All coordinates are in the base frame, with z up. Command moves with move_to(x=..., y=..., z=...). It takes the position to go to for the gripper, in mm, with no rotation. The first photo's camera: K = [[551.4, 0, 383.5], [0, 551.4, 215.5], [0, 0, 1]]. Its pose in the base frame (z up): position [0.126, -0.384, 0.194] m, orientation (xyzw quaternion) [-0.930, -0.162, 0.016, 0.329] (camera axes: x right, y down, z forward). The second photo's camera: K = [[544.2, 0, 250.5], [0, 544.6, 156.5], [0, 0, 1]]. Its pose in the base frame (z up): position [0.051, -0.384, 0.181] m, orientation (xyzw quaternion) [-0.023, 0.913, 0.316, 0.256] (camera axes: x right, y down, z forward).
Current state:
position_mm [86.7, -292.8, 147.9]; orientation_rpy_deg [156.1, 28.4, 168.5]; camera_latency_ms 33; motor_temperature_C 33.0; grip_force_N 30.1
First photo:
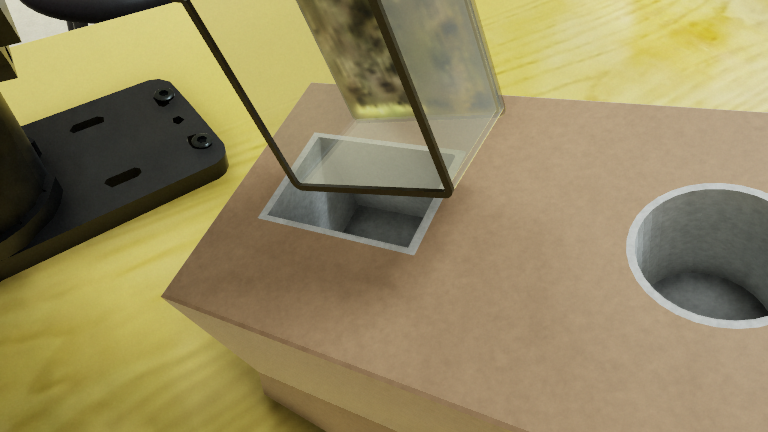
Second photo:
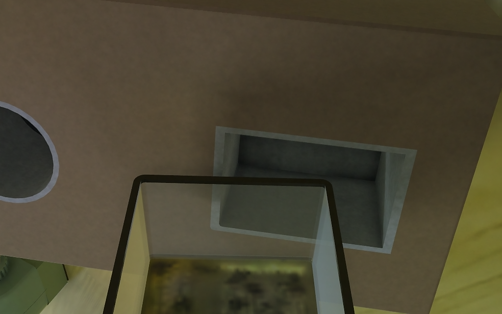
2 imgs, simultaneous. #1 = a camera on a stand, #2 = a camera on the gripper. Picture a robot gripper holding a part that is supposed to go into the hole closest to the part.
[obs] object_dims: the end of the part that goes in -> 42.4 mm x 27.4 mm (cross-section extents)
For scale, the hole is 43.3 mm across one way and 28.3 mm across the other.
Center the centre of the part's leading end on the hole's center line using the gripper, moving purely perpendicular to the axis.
move_to(x=71.3, y=-290.7, z=142.0)

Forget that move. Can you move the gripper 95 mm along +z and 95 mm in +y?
move_to(x=86.7, y=-197.8, z=242.9)
